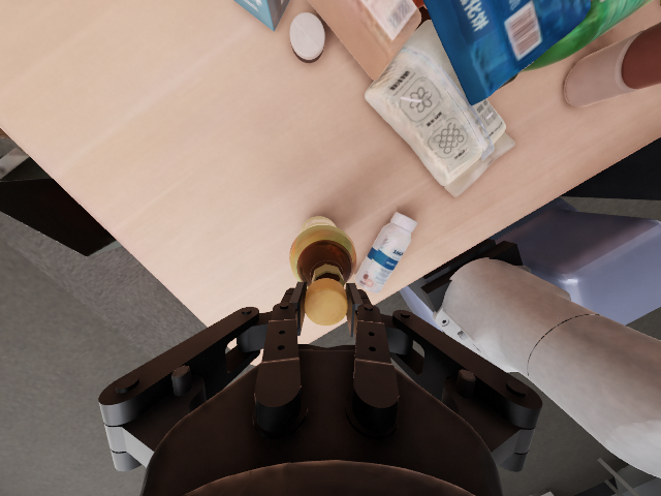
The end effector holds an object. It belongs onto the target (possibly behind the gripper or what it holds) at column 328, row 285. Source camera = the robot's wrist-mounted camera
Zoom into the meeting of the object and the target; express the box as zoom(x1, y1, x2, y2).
zoom(260, 230, 370, 340)
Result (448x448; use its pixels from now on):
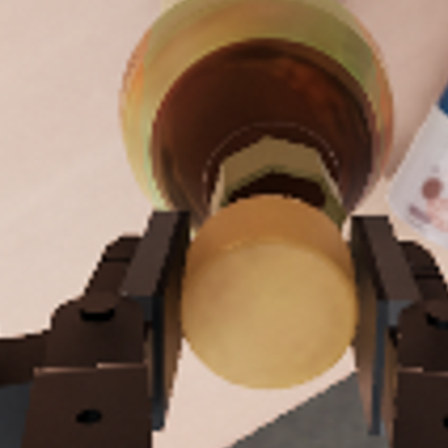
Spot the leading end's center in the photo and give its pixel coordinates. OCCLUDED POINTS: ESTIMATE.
(268, 268)
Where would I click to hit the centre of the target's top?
(279, 226)
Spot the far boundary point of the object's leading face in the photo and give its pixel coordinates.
(279, 338)
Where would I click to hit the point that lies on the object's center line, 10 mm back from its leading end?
(268, 298)
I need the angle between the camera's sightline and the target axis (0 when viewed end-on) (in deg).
27.9 degrees
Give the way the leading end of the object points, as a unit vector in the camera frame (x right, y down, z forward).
[-0.02, -0.30, 0.95]
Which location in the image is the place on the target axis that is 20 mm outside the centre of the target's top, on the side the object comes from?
(289, 283)
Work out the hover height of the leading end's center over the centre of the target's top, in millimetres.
2.3 mm
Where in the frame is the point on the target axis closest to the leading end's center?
(280, 231)
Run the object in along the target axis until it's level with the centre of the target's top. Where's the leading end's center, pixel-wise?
(268, 262)
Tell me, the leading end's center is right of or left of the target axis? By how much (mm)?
left, 3.1 mm
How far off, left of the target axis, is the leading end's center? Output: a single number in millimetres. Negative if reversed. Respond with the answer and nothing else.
3.1
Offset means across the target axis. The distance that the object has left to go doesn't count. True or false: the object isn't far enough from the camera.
False
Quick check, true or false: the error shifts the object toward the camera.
False
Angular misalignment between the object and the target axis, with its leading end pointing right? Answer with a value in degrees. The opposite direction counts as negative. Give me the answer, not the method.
3.8
